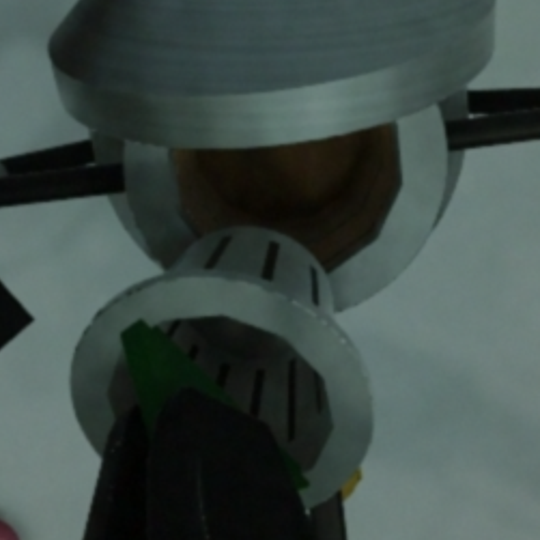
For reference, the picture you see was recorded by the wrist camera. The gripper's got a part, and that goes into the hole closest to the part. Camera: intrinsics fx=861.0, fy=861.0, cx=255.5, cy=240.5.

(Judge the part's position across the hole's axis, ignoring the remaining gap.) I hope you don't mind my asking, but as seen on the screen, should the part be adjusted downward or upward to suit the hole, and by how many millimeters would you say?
Upward, 26.6 mm

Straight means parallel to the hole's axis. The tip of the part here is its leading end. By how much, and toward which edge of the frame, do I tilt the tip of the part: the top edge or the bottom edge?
14° toward the bottom edge

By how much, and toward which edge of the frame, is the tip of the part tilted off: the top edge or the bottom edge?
14° toward the top edge

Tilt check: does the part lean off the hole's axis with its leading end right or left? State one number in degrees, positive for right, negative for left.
8

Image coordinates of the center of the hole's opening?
(285, 168)

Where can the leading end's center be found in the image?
(251, 296)

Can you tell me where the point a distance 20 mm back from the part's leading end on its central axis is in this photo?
(235, 352)

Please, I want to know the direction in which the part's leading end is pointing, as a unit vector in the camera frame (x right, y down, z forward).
[0.15, -0.48, 0.86]

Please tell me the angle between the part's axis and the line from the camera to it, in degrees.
34

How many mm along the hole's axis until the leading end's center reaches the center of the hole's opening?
Unclear from nearly end-on: roughly 0 to 18 mm. A look from the side would help.

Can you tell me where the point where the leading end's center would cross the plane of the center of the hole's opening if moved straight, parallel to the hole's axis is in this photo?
(251, 289)

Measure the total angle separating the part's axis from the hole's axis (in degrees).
16
